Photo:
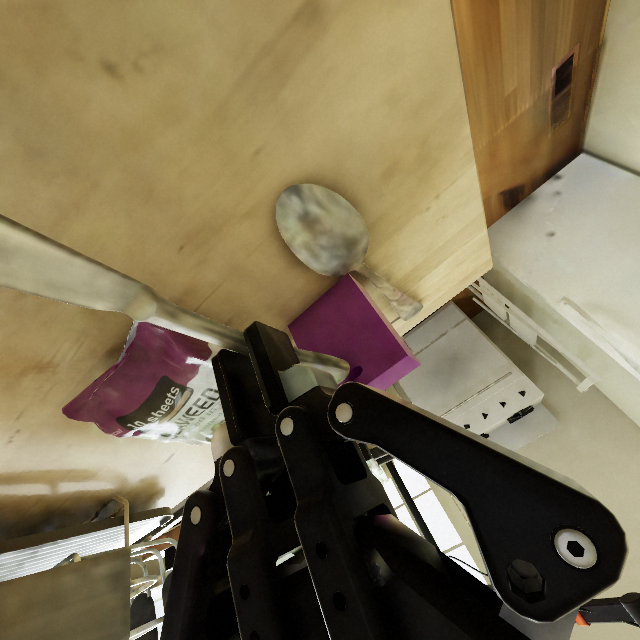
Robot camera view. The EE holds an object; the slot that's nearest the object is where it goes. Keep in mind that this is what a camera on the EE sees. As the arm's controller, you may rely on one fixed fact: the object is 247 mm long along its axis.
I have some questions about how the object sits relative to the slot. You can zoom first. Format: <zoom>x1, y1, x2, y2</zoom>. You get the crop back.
<zoom>300, 320, 400, 420</zoom>
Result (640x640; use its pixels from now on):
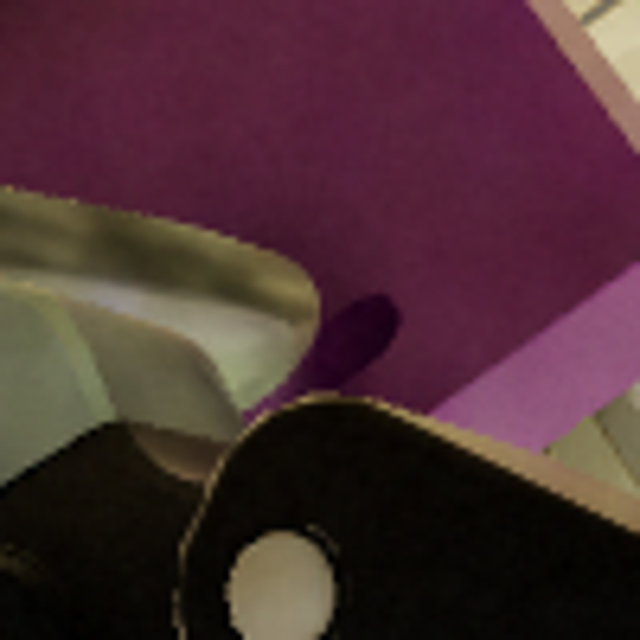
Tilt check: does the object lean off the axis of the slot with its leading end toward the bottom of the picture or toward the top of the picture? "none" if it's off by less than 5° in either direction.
none
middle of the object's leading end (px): (264, 379)
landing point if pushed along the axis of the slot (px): (271, 381)
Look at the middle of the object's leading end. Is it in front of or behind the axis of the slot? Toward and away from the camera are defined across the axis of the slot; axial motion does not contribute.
behind
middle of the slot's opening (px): (289, 386)
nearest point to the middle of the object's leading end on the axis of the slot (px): (282, 383)
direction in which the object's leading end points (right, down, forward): [0.58, 0.34, 0.74]
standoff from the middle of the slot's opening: 1.4 mm
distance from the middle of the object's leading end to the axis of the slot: 2.1 mm
